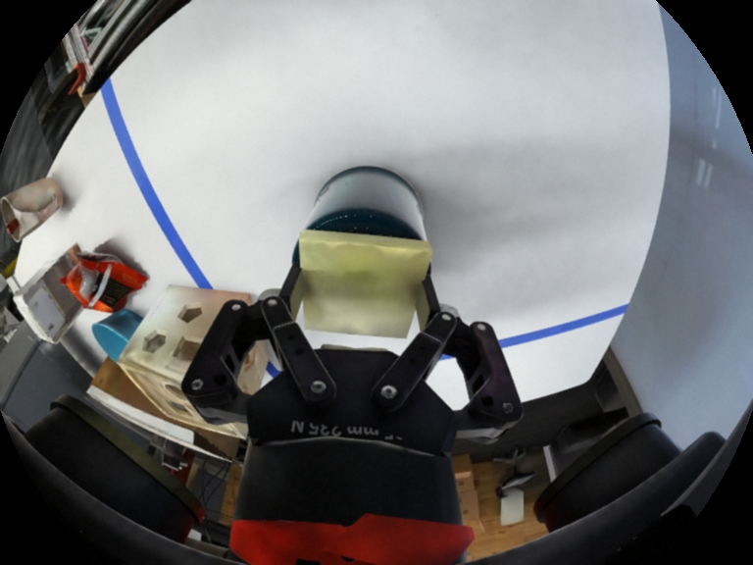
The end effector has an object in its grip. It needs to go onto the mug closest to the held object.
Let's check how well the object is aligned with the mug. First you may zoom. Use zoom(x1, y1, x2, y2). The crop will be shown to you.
zoom(260, 130, 500, 370)
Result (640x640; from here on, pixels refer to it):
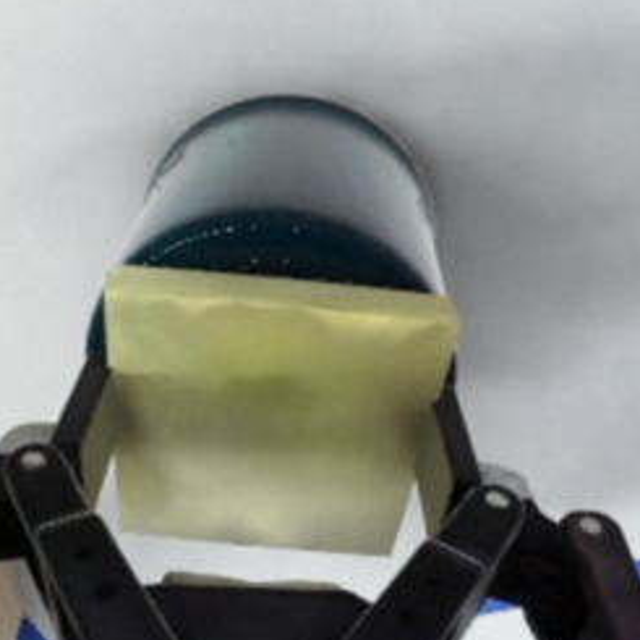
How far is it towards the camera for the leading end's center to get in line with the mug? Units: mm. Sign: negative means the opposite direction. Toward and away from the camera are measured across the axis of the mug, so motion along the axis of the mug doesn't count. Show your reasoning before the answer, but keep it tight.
Leading end at [265, 413], mug at [267, 393]
Gap along the axis ≈ 2.5 mm
Pushed straight on, it lands at [266, 407]
Its miss has a component of 13.7 px further from the camera
Scale that way ≈ 3.11 px/mm
Offset = 13.7 / 3.11 = 4.4 mm
Answer: 4.4
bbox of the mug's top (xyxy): [87, 222, 450, 520]
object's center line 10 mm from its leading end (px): [262, 440]
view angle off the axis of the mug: 38°
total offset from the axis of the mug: 4.4 mm
